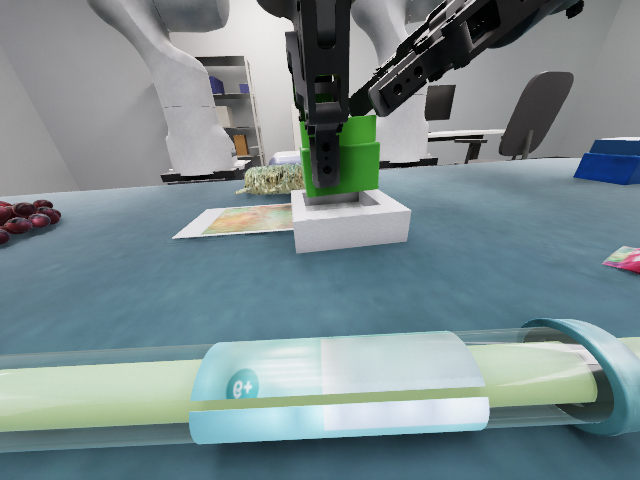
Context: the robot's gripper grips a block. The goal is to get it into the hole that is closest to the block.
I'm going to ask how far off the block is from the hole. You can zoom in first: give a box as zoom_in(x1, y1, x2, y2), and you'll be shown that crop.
zoom_in(290, 110, 440, 260)
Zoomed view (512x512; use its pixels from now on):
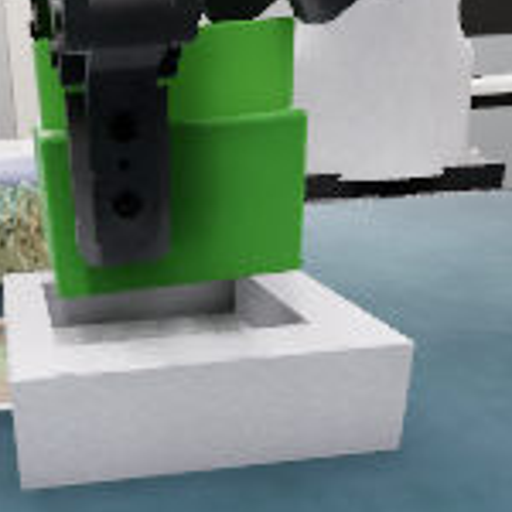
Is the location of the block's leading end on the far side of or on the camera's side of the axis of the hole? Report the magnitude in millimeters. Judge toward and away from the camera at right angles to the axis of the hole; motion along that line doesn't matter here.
Hard to tell from this view: somewhere between 4 mm to the camera's side and 11 mm to the far side. I'd look again from closer, or from another side.
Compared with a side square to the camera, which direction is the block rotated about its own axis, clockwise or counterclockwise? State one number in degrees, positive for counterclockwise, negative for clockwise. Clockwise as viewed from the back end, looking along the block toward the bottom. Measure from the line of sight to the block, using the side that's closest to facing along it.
10
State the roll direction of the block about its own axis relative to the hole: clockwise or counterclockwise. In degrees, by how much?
Clockwise, 1°
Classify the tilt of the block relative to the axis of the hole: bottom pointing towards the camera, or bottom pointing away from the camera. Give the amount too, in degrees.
Away, 2°
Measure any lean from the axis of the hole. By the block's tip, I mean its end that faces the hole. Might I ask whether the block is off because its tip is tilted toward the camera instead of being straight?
No
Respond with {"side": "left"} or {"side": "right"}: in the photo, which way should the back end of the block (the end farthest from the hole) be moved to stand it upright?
{"side": "right"}
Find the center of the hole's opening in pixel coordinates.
(159, 300)
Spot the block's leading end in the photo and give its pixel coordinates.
(158, 254)
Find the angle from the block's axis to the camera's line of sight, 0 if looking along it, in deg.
75°
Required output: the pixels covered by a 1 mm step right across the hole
3.4
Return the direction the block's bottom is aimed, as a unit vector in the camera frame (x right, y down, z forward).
[0.08, 0.87, 0.48]
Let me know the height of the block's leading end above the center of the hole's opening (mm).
12 mm
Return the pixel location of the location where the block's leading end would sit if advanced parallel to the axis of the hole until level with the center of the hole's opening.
(159, 296)
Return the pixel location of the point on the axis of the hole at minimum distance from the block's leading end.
(159, 257)
